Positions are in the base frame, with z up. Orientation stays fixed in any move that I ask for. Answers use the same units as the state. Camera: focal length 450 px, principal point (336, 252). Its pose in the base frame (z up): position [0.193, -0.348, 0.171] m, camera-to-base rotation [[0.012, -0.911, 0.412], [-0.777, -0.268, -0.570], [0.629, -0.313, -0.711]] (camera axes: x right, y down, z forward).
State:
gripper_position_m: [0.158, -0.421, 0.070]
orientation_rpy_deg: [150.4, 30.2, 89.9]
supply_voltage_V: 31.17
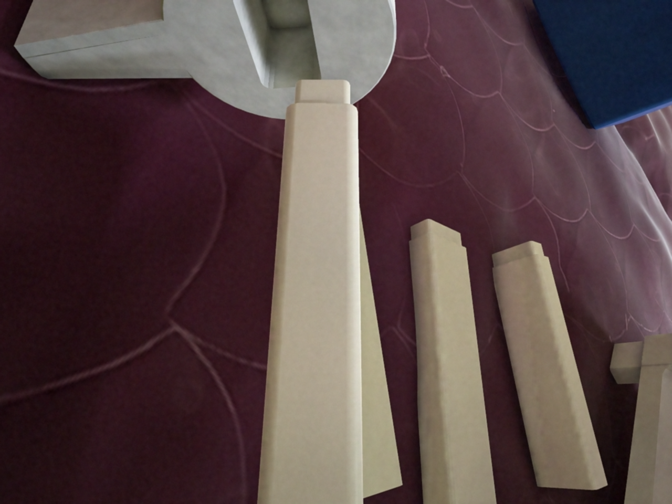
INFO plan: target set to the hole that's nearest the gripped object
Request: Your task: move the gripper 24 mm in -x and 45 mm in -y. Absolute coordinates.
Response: [0.134, -0.466, 0.070]
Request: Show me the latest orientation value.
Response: [150.4, 30.2, 89.9]
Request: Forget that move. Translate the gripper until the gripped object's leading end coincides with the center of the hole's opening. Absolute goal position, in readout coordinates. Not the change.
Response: [0.187, -0.406, 0.064]
